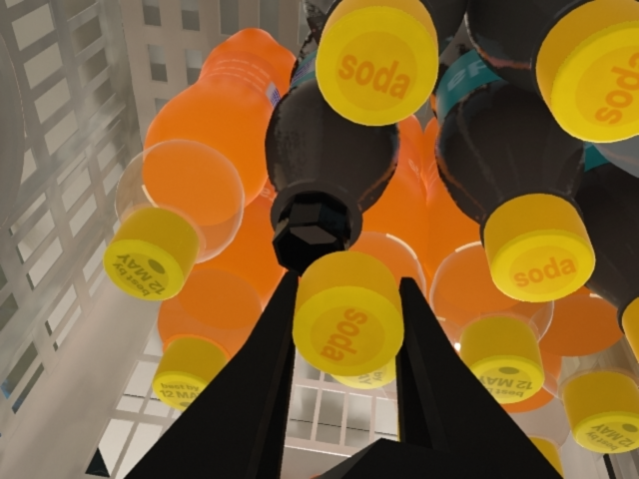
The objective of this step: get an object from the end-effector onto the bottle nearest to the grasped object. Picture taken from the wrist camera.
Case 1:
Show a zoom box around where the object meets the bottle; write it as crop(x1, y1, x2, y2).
crop(230, 150, 460, 380)
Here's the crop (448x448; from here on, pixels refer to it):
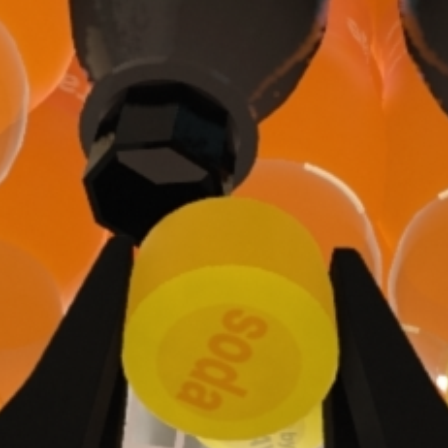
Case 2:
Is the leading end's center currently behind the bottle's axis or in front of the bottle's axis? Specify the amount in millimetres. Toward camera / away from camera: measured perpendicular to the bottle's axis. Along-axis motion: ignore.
behind, 0.1 mm
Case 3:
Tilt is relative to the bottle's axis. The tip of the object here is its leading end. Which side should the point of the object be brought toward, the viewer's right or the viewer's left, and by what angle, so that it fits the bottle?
The viewer's right, 3°
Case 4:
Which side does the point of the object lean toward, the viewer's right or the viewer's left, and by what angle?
The viewer's left, 3°
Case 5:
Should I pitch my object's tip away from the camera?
No.
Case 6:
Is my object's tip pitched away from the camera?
Yes.
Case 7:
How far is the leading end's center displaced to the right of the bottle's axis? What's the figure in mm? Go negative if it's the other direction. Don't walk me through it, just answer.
12.9
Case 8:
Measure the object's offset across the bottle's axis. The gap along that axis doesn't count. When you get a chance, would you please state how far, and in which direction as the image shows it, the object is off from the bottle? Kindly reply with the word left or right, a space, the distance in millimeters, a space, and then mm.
right 12.9 mm
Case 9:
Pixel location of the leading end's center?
[229, 282]
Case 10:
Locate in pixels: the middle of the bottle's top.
[155, 198]
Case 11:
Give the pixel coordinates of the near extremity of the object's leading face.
[244, 196]
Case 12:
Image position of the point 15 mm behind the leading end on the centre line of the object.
[229, 345]
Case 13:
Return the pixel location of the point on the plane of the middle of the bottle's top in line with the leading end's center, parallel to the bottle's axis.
[237, 212]
